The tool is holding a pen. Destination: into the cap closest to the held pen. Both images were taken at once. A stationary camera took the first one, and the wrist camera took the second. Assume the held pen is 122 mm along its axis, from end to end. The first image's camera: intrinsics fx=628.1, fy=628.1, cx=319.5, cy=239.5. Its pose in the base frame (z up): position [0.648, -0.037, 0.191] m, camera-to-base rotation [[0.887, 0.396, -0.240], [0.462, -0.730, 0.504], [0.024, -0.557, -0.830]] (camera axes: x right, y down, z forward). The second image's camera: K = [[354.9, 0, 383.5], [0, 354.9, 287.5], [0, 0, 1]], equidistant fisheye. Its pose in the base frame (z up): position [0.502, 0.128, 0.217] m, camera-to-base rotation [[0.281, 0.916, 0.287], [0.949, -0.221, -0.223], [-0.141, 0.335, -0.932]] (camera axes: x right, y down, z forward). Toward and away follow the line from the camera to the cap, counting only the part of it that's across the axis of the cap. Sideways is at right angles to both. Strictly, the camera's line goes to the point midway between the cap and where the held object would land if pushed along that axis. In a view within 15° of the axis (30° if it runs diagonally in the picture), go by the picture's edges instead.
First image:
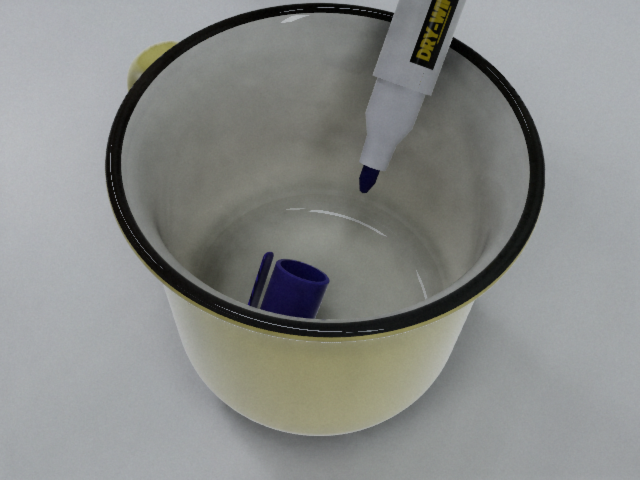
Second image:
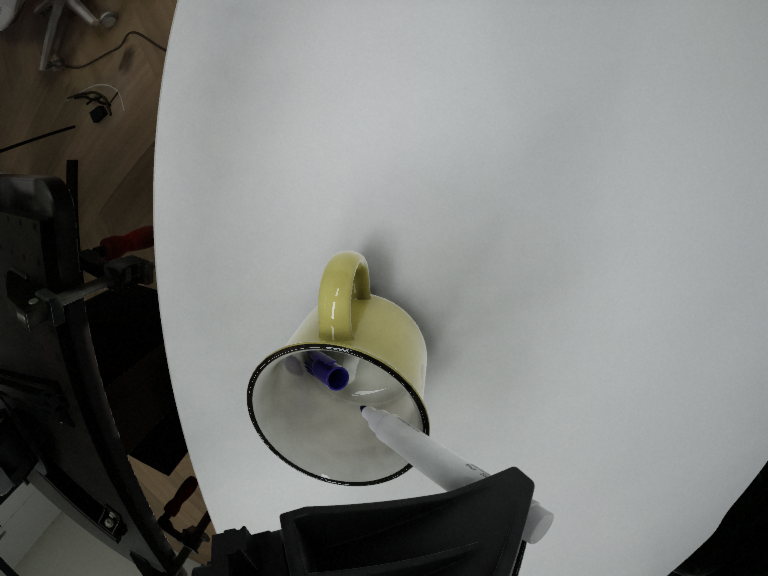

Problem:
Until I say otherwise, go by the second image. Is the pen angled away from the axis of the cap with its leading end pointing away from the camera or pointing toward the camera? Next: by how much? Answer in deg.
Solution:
Away, 1°
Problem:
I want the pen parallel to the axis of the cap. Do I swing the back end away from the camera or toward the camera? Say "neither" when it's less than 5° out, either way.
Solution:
neither
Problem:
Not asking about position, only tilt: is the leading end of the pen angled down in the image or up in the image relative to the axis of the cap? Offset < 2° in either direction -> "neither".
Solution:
neither
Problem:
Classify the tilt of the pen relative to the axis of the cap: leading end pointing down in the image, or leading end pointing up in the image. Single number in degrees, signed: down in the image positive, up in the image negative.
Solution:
-1
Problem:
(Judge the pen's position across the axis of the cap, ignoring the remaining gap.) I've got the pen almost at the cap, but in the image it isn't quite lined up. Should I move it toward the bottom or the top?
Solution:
top
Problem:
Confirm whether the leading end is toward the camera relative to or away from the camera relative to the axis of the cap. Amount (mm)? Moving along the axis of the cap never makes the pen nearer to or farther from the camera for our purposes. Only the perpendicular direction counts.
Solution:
Away, 6 mm
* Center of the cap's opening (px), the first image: [303, 270]
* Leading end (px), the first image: [362, 193]
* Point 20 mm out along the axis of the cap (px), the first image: [327, 203]
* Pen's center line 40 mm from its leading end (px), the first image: [418, 38]
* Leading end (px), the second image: [361, 406]
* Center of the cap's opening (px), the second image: [338, 379]
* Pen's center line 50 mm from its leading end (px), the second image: [413, 446]
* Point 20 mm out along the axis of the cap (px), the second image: [353, 389]
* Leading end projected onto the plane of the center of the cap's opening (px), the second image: [339, 391]
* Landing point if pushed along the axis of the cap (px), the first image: [327, 284]
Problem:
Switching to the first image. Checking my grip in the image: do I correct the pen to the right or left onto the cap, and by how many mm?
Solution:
Left, 8 mm
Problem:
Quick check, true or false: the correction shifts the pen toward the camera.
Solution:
False
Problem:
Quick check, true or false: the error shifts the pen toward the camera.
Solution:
True
